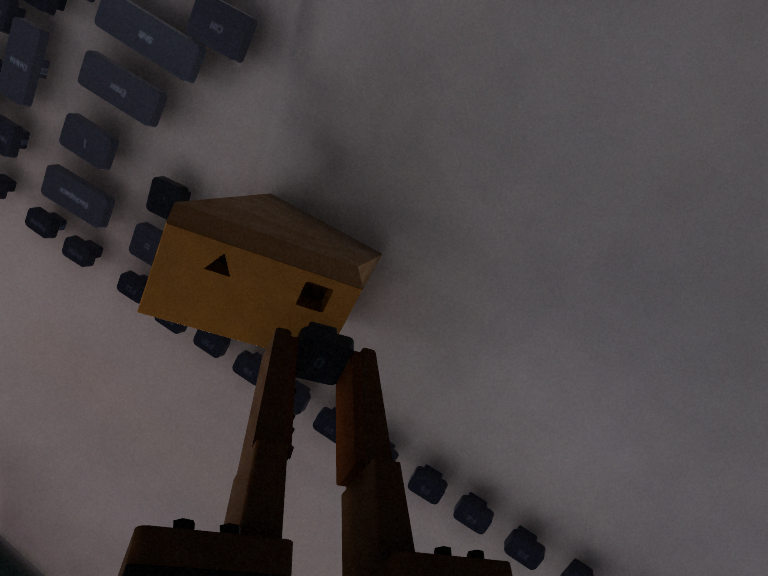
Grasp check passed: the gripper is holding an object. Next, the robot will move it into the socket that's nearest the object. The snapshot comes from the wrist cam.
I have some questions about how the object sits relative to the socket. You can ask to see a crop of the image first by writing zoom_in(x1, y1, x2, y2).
zoom_in(260, 260, 400, 400)
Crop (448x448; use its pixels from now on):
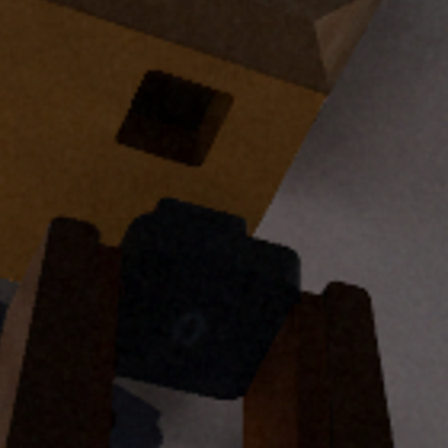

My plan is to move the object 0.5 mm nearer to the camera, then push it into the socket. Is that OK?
Not yet. Swing the object's back end 4° nearer to the camera, pivoting on its leading end. Then make that move, and push it straight in.

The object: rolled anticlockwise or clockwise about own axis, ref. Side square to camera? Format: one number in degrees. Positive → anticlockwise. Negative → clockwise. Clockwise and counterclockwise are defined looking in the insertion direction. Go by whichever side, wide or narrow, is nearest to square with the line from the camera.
-25
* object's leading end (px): (187, 241)
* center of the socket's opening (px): (174, 119)
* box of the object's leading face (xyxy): [127, 194, 249, 285]
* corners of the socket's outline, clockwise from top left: (148, 66), (236, 96), (199, 169), (113, 142)
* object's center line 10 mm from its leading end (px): (193, 315)
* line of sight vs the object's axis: 40°
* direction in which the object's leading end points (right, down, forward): [-0.14, -0.58, 0.80]
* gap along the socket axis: 20.3 mm
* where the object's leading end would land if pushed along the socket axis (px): (177, 123)
